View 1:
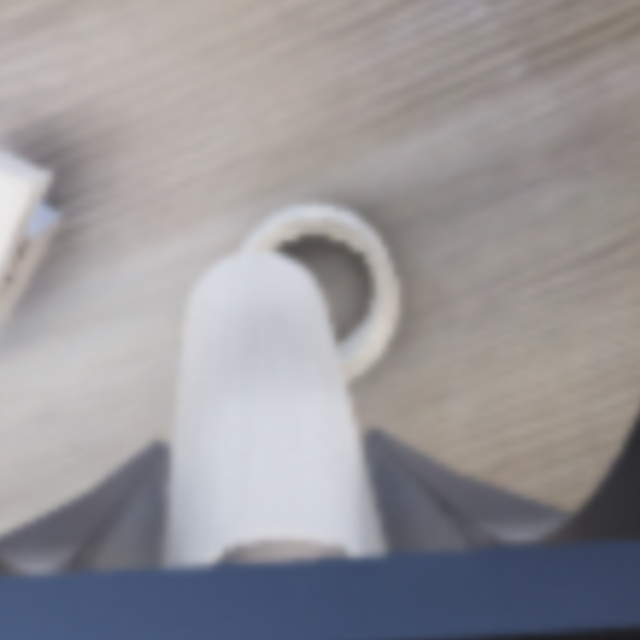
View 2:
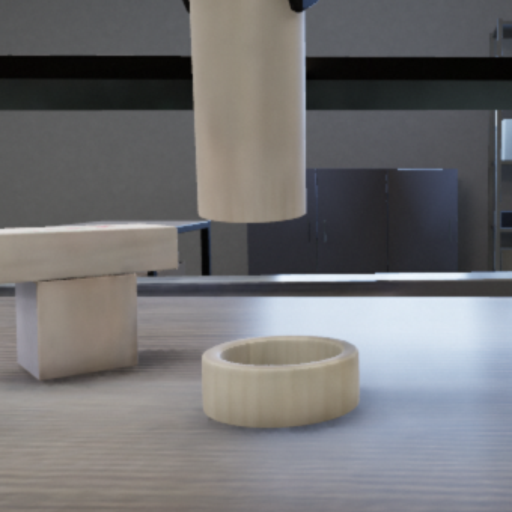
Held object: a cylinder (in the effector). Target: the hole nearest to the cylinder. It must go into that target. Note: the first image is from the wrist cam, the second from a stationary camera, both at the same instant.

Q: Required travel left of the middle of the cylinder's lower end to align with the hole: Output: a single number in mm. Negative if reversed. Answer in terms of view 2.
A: -7

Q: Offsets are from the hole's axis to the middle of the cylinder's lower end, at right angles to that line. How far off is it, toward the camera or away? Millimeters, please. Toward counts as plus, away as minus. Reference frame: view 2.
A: -12 mm

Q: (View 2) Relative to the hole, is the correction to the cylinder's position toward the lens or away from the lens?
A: Toward the lens

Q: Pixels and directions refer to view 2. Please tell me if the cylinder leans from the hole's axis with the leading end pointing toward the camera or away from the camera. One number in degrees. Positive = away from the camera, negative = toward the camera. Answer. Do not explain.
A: 8

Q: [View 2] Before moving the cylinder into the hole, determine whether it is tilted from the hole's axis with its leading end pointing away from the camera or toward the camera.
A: away

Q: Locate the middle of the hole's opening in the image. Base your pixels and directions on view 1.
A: (314, 300)

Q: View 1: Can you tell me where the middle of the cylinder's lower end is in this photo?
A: (256, 320)

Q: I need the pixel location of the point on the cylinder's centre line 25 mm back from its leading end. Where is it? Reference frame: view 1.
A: (260, 379)

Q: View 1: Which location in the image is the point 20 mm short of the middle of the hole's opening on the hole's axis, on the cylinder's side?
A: (315, 325)

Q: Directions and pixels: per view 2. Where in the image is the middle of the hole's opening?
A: (281, 349)

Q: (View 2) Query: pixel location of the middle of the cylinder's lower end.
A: (253, 212)

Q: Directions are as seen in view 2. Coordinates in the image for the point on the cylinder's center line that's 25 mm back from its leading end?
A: (250, 124)

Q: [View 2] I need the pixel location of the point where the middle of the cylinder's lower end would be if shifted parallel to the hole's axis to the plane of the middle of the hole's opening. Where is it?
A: (255, 341)

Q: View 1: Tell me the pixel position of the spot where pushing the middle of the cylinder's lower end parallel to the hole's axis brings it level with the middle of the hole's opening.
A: (263, 275)
